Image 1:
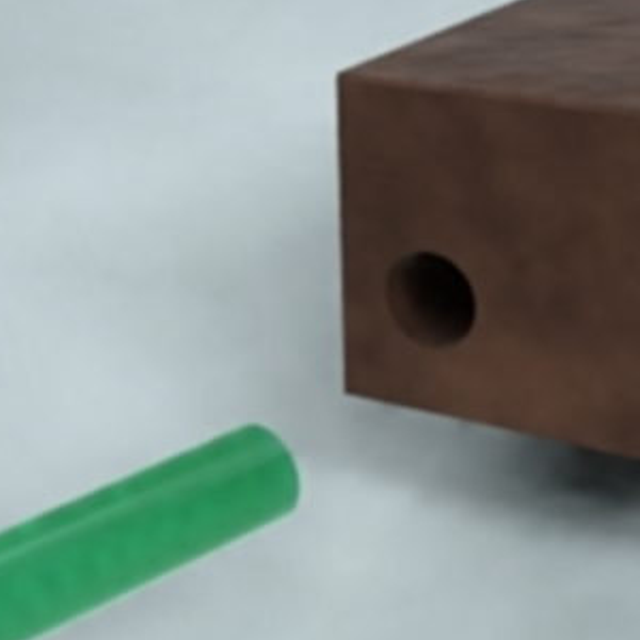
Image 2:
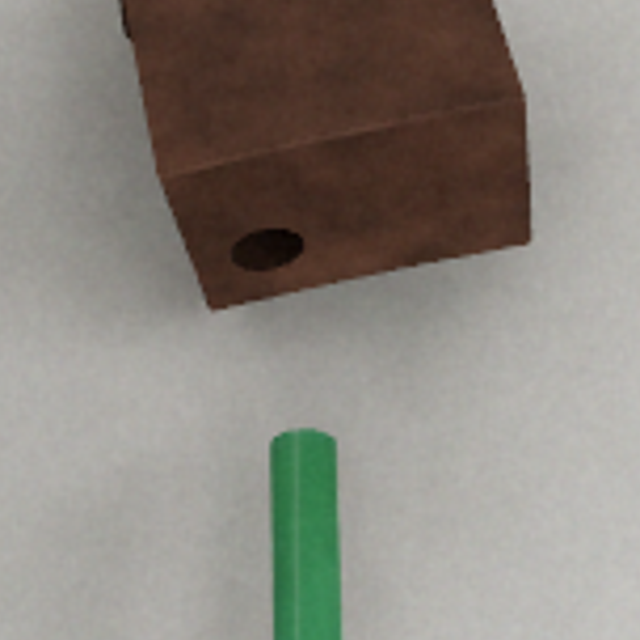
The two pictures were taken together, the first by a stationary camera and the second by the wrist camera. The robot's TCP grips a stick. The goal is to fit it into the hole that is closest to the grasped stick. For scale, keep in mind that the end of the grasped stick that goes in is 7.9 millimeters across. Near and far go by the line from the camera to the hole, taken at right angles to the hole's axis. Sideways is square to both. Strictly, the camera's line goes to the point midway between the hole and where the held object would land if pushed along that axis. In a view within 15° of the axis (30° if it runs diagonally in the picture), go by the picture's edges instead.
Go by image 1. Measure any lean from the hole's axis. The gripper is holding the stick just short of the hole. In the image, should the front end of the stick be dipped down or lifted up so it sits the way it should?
up
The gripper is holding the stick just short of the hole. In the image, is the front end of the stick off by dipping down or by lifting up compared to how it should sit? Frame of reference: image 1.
down
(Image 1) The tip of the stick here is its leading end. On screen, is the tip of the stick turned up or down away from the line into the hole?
down
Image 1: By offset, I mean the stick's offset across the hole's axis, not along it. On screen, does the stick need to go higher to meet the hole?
Yes
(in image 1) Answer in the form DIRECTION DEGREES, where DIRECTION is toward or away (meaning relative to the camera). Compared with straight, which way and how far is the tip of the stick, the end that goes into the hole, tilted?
toward 6.7
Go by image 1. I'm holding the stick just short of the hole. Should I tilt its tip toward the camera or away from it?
Away from the camera.
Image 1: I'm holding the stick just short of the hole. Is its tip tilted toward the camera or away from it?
Toward the camera.
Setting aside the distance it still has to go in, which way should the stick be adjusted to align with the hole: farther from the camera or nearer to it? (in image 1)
Nearer
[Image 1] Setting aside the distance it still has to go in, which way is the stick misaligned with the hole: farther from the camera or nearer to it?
Farther
